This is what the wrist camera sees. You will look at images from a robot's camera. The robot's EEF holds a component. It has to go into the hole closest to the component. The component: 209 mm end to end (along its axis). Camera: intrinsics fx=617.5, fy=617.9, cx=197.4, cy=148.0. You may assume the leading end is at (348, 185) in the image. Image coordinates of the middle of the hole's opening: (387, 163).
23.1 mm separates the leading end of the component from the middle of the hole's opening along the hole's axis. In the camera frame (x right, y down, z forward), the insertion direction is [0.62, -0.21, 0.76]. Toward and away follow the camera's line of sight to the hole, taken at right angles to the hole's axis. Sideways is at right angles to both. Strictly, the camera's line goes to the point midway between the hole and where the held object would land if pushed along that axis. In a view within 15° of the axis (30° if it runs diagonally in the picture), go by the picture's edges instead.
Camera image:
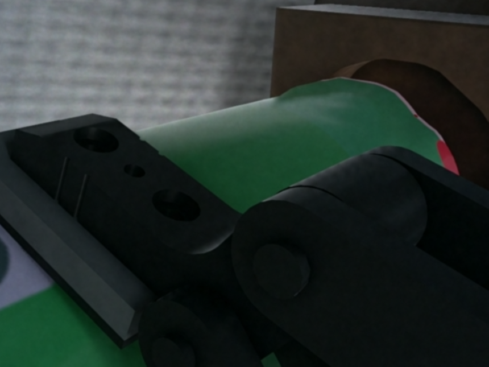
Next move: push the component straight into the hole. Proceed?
Not yet. Move the component 4.8 mm towards the camera. Then push it straight in.
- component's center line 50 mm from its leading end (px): (264, 229)
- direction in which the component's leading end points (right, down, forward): [0.63, -0.19, 0.75]
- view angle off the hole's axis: 26°
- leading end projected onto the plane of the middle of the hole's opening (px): (376, 169)
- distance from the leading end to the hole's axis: 4.9 mm
